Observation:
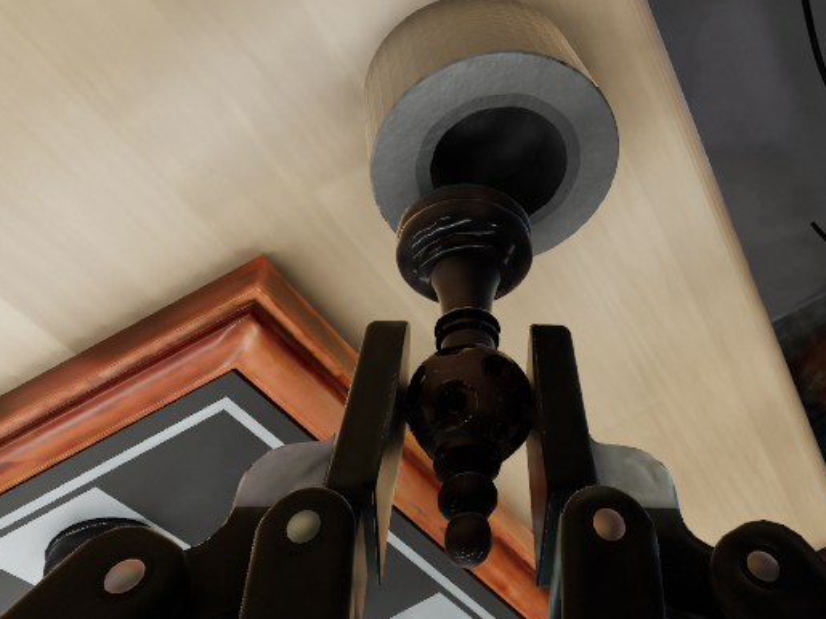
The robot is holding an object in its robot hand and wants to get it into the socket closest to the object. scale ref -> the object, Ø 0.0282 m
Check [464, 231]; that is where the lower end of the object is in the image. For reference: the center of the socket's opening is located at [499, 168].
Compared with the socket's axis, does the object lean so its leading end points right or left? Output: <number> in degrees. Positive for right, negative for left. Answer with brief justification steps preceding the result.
Leading end at [464, 231]
50 mm back along its center line: [467, 443]
If it were straight, that would be at [511, 415]
The difference has a component of 52.1 px left
At about 6.33 px/mm, that's 52.1 / 6.33 = 8.2 mm
Its back end leans asin(8.2 / 50) = 9° that way, so its leading end points right
Answer: 9
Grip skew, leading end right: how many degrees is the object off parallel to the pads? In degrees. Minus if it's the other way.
-3
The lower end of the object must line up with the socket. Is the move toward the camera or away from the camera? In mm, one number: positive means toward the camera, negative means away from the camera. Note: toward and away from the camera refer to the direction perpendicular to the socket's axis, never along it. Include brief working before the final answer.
Leading end at [464, 231], socket at [499, 168]
Gap along the axis ≈ 8.9 mm
Pushed straight in, it lands at [458, 208]
Its miss has a component of 26.1 px away from the camera
Scale that way ≈ 3.74 px/mm
Offset = 26.1 / 3.74 = 7.0 mm
Answer: 7.0
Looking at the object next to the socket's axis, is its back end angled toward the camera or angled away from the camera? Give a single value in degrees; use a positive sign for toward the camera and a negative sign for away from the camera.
-5
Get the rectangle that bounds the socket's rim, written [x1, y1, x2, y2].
[429, 106, 566, 225]
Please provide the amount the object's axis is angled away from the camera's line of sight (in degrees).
43°
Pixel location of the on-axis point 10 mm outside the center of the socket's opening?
[508, 193]
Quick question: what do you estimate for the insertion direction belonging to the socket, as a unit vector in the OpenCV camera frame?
[-0.25, -0.52, 0.82]
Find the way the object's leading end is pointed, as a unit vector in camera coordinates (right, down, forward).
[-0.10, -0.62, 0.78]
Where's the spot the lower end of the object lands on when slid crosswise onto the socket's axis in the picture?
[507, 190]
